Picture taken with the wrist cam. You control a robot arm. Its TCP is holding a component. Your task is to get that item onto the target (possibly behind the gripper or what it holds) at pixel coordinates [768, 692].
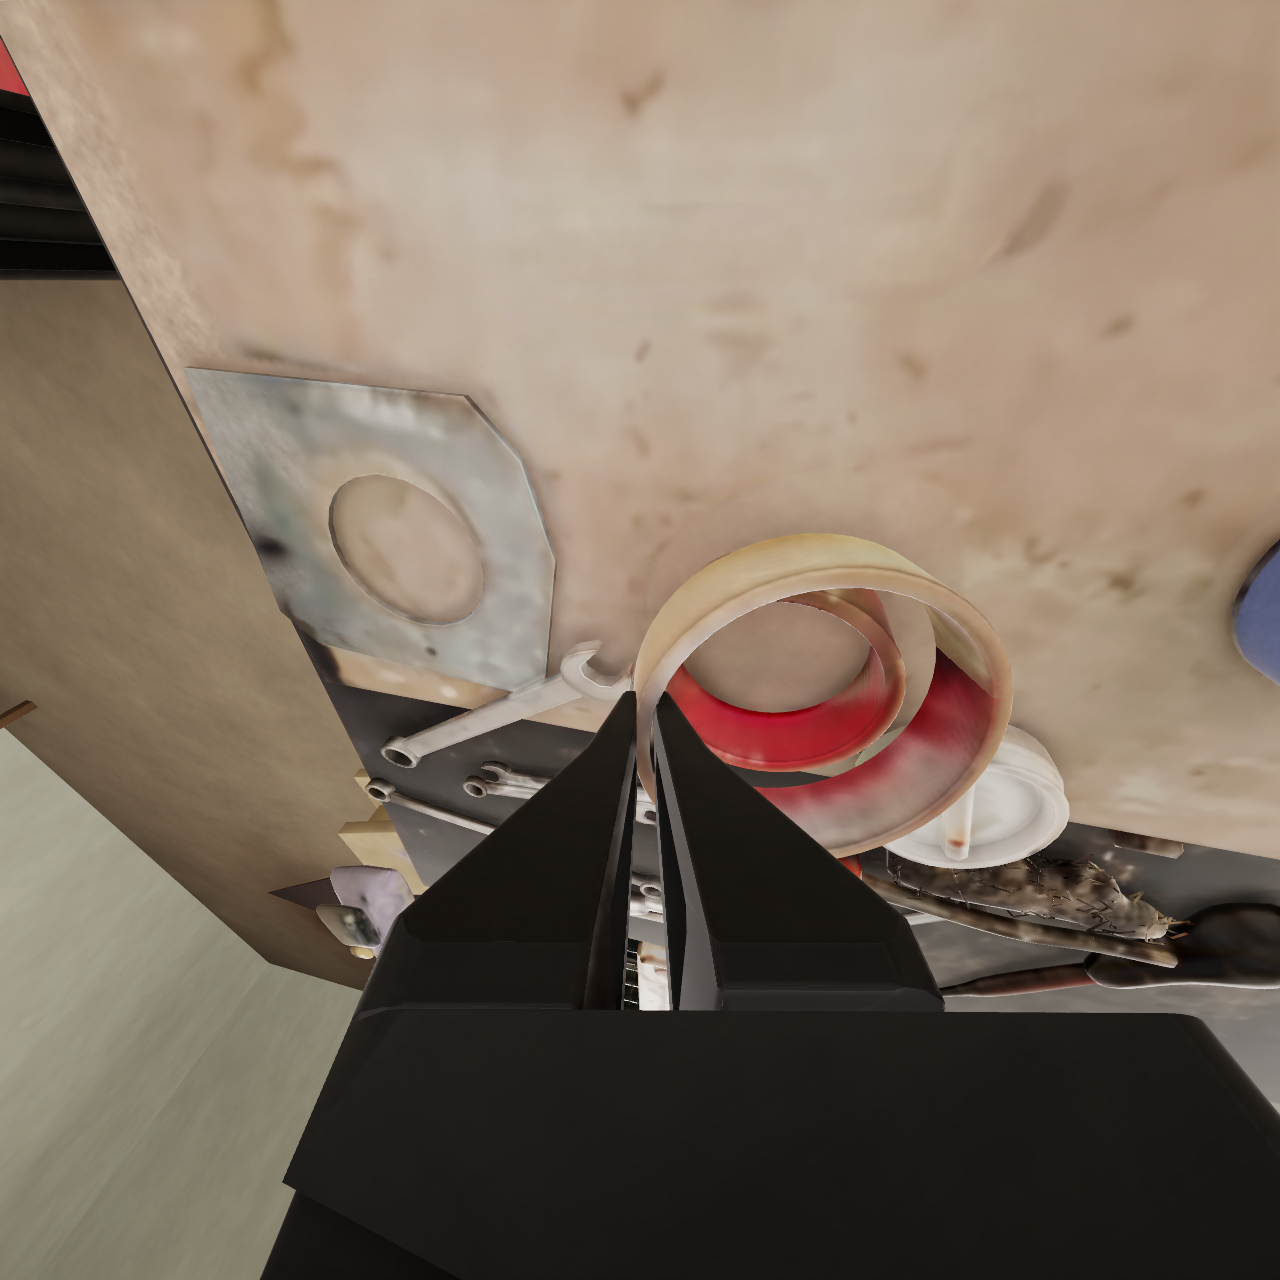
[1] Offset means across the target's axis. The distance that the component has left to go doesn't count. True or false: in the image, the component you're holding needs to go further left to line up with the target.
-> True

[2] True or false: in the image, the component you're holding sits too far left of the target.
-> False

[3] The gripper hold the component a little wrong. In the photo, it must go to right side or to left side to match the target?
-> Left side

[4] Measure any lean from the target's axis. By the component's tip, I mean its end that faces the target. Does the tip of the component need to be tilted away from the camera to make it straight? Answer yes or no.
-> no

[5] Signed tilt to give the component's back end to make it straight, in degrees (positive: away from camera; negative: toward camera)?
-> +6°

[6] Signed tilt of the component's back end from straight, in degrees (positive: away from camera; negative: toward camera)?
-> -6°

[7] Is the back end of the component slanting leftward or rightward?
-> It slants rightward.

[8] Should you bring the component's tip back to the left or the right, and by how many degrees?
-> The right, 13°

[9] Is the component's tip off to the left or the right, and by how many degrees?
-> The left, 13°

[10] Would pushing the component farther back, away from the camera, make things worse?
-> No
